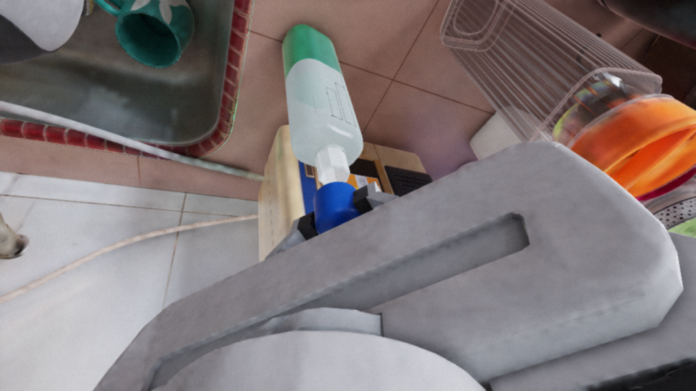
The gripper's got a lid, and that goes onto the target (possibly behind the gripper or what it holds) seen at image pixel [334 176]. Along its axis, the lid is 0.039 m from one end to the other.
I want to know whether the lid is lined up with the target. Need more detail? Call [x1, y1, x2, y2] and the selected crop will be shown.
[230, 80, 390, 240]
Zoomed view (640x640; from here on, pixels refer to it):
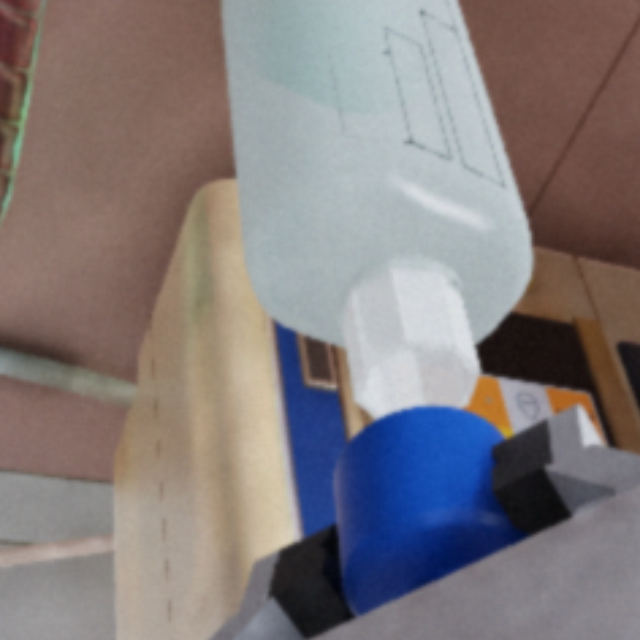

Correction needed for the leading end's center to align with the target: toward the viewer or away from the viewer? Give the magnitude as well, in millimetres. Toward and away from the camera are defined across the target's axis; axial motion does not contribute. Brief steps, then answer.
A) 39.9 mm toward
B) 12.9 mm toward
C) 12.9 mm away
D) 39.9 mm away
Leading end at (424, 473), target at (417, 385)
Gap along the axis ≈ 30.2 mm
Pushed straight on, it lands at (397, 339)
Its miss has a component of 49.2 px toward the viewer
Scale that way ≈ 3.81 px/mm
Offset = 49.2 / 3.81 = 12.9 mm
Final answer: C

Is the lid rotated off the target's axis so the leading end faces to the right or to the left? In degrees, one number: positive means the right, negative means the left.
1

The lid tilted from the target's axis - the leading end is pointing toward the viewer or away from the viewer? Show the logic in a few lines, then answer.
If it were straight, the lid would be seen about 52° from end-on
It's seen about 43° from end-on
Its rear end leans 52 - 43 = 9° toward the viewer, so its leading end points away from the viewer
Final answer: away
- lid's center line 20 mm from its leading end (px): (440, 564)
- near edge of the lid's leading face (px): (410, 404)
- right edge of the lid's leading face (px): (513, 456)
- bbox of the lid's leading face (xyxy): [333, 403, 513, 537]
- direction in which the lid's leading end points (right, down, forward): [-0.14, -0.66, 0.74]
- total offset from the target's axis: 13.0 mm
